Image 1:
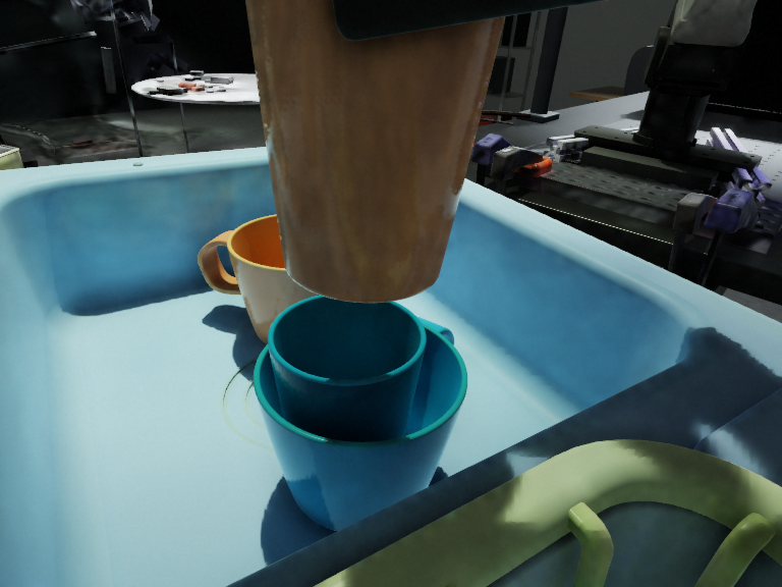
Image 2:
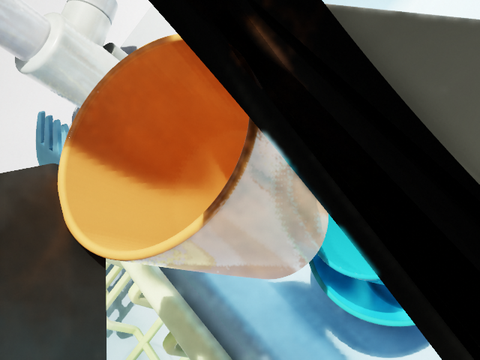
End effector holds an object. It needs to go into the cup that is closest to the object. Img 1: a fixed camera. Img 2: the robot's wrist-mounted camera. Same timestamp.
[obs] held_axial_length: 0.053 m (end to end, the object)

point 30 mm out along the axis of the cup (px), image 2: (336, 176)
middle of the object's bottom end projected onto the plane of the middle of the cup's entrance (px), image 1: (359, 381)
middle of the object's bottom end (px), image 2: (273, 222)
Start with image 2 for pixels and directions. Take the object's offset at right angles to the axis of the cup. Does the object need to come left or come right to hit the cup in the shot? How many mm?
Right, 18.2 mm
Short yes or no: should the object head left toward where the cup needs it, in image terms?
No
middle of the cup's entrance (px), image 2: (367, 211)
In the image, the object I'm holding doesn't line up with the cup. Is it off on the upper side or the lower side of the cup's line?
lower
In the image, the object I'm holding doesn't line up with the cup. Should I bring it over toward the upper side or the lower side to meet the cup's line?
upper
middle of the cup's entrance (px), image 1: (348, 331)
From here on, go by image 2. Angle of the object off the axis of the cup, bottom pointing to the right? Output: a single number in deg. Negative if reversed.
-2
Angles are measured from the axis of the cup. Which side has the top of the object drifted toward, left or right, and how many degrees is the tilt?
Right, 2°
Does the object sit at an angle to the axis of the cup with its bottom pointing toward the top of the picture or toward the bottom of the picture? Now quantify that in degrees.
1° up
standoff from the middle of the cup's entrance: 28.9 mm
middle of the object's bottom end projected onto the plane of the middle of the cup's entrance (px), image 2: (313, 247)
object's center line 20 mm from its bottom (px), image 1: (368, 166)
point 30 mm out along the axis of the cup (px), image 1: (349, 223)
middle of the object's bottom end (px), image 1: (362, 267)
